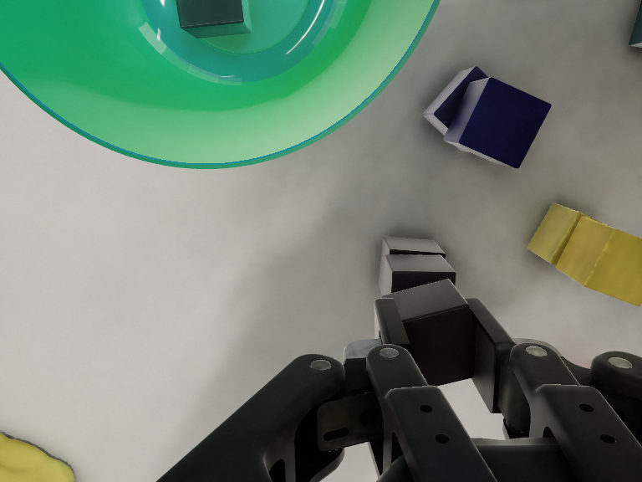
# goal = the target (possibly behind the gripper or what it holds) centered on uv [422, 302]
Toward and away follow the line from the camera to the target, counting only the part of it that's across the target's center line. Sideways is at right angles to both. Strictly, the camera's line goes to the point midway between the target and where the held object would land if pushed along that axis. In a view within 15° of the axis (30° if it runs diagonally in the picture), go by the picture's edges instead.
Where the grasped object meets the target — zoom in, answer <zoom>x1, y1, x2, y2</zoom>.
<zoom>330, 270, 480, 420</zoom>
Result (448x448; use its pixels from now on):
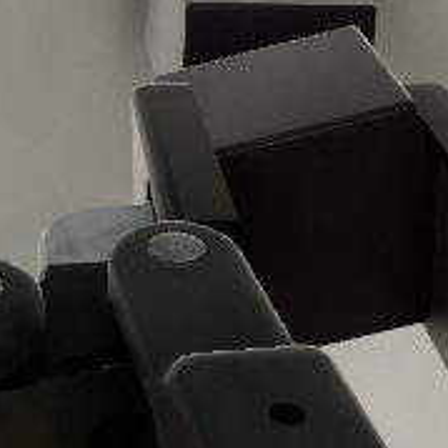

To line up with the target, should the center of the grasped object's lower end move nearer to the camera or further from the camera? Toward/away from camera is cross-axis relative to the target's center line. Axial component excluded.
further

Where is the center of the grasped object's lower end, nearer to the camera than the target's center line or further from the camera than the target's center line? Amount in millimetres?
2 mm nearer

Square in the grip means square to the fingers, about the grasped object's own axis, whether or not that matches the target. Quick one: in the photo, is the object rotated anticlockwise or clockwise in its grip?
It's rotated anticlockwise in its grip.

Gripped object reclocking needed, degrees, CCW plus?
-15°

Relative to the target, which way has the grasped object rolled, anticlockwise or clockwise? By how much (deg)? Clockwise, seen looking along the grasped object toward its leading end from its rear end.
16° anticlockwise

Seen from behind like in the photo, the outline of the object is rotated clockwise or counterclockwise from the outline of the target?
counterclockwise

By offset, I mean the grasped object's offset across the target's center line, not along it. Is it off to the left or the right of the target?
left
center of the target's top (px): [277, 95]
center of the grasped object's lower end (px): [275, 142]
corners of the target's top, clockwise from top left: [186, 3], [380, 5], [365, 184], [177, 181]
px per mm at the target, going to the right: 7.5
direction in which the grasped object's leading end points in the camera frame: [0.01, -0.24, 0.97]
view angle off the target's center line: 25°

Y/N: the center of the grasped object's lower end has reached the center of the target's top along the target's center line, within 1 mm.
no
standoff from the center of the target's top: 17 mm
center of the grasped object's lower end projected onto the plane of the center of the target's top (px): [251, 91]
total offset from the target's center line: 4 mm
